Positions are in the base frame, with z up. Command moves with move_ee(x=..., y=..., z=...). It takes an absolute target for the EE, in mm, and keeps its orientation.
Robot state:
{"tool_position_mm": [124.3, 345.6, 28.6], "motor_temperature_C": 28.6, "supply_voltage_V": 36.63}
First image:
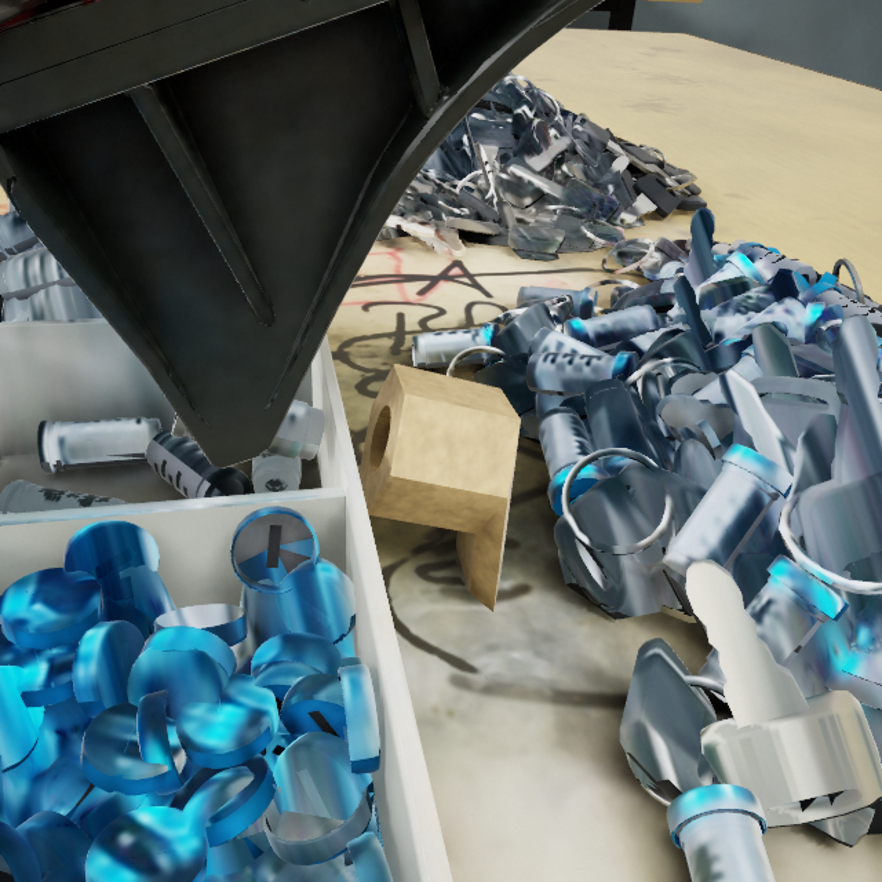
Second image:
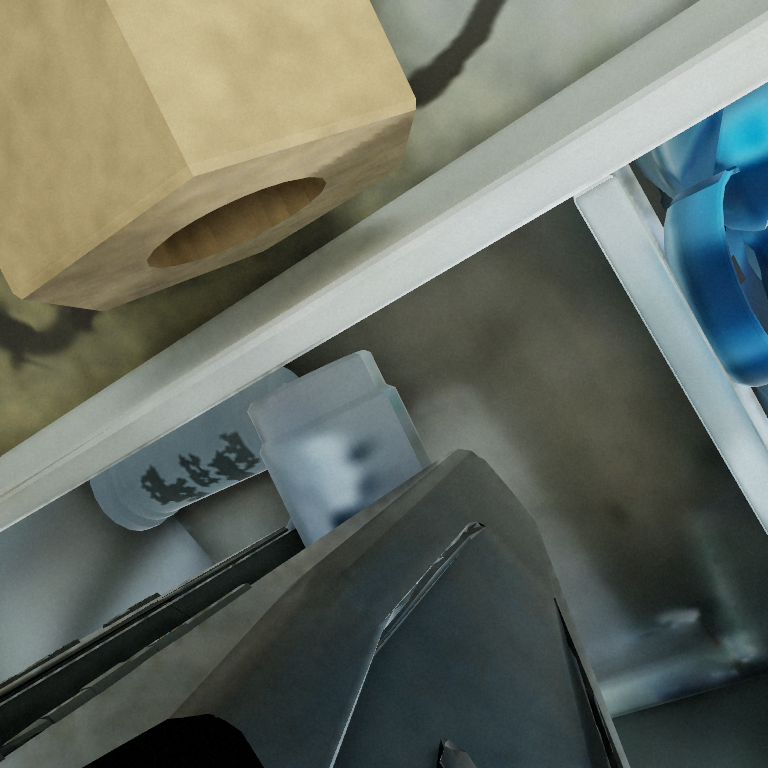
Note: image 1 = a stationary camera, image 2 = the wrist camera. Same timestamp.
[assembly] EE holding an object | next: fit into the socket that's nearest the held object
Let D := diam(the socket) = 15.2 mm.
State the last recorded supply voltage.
36.63 V
